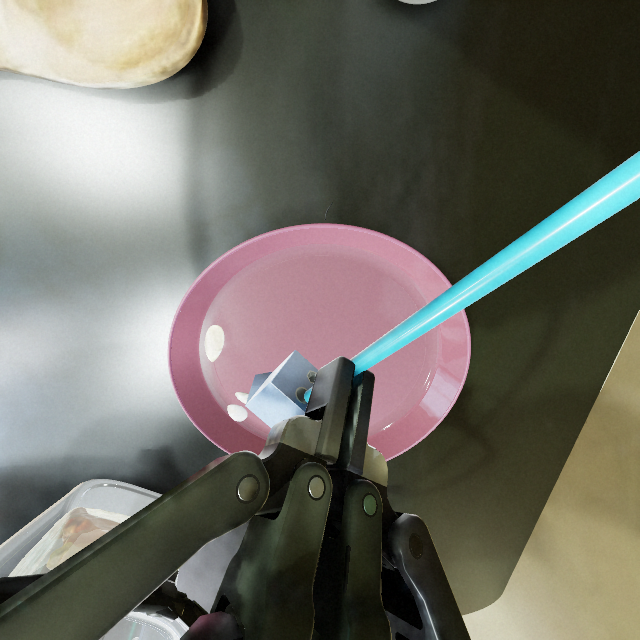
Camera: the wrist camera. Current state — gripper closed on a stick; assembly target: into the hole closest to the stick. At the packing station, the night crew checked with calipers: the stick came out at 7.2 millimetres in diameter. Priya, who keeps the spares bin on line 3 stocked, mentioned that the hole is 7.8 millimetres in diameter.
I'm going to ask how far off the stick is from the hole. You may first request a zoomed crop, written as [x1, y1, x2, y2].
[260, 350, 360, 450]
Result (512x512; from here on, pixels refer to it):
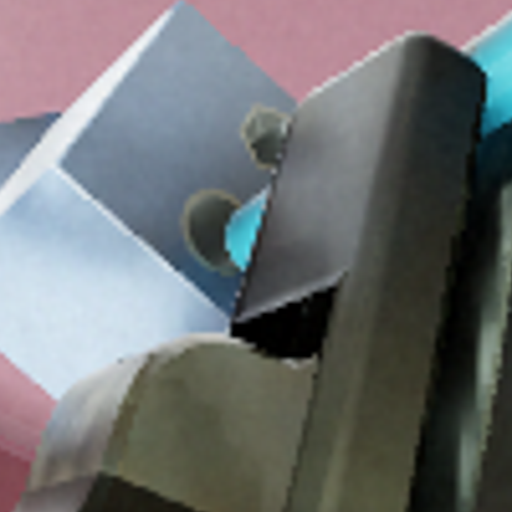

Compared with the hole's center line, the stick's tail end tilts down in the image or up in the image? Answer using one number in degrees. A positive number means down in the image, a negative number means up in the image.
1

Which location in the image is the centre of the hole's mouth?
(219, 230)

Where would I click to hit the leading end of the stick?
(252, 243)

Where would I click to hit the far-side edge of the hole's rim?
(243, 214)

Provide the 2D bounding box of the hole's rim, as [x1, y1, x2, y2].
[187, 195, 250, 267]

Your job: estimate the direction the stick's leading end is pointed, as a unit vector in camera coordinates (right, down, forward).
[-0.53, 0.55, 0.65]

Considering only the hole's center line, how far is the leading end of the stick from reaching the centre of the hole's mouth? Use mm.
4 mm

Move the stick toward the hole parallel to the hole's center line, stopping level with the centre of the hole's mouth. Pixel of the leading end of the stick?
(233, 257)
